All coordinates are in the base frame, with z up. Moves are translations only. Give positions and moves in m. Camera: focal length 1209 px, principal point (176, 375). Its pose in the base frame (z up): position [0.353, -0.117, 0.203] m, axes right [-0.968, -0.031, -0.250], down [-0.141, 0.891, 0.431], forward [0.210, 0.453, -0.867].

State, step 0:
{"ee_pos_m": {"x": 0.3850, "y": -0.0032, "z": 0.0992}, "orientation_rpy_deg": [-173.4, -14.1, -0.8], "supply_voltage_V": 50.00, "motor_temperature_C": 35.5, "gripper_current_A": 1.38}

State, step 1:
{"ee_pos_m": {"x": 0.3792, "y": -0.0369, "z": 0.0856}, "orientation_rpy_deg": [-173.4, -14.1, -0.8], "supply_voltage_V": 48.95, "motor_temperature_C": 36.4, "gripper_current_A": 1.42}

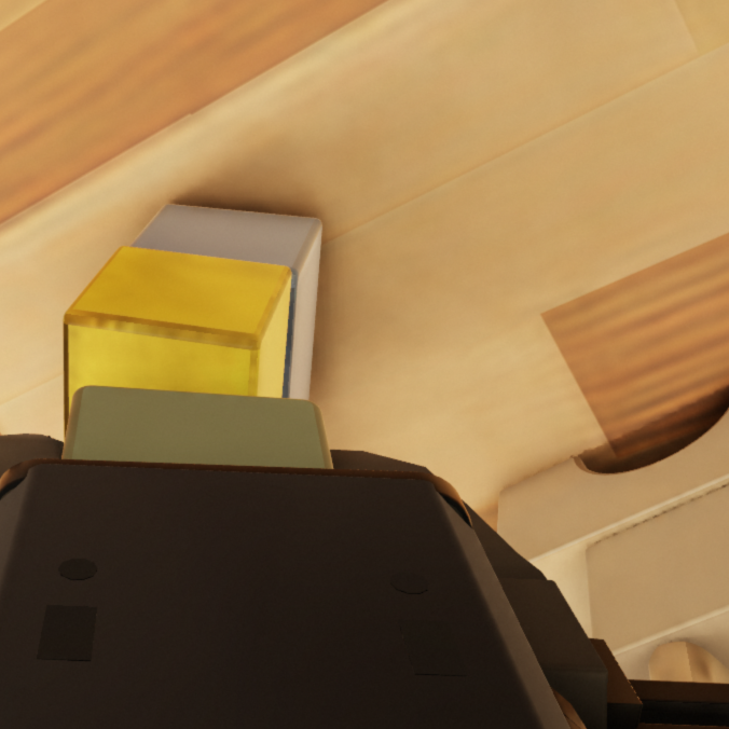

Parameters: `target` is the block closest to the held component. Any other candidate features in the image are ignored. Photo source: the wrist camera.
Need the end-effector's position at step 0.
{"x": 0.3850, "y": -0.0032, "z": 0.0992}

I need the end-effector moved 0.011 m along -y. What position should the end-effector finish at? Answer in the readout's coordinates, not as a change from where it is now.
{"x": 0.3792, "y": -0.0479, "z": 0.0856}

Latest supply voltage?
48.95 V
